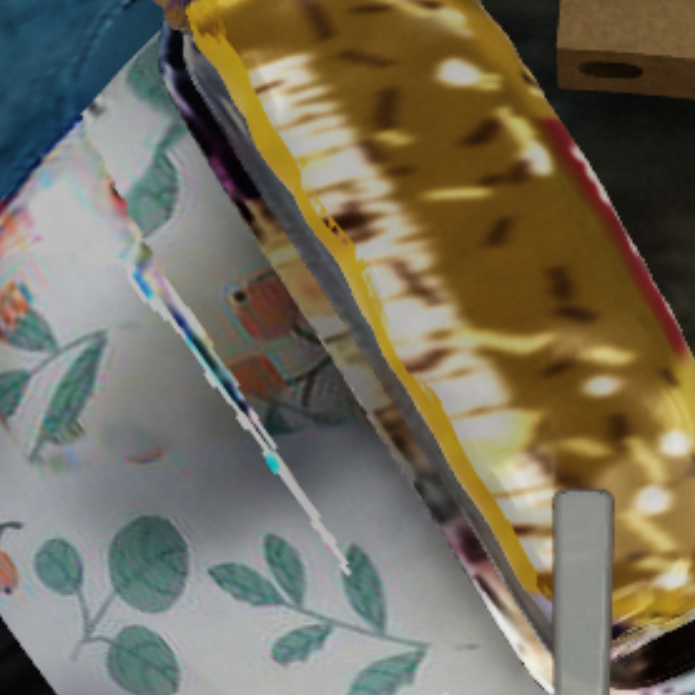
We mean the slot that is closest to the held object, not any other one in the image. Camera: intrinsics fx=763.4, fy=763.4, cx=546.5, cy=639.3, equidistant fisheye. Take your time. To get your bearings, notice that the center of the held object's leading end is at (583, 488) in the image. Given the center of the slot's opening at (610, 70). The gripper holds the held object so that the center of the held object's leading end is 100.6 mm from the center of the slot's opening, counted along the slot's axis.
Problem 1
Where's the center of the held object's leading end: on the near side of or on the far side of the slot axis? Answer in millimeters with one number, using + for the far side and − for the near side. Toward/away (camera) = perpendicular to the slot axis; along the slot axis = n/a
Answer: -5
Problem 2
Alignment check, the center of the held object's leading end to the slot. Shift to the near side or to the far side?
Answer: Far side
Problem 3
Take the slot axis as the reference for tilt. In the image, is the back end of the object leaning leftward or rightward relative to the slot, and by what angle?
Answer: Rightward, 4°
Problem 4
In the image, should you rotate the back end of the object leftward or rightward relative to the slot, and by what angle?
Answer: Leftward, 4°
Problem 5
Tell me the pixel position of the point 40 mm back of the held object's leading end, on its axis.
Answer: (581, 693)
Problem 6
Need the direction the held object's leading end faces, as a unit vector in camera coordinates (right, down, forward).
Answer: [0.01, -1.00, -0.10]
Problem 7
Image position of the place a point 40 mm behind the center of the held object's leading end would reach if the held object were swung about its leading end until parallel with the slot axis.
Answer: (568, 692)
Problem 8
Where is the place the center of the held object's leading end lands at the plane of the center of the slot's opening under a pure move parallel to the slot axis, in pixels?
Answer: (611, 56)
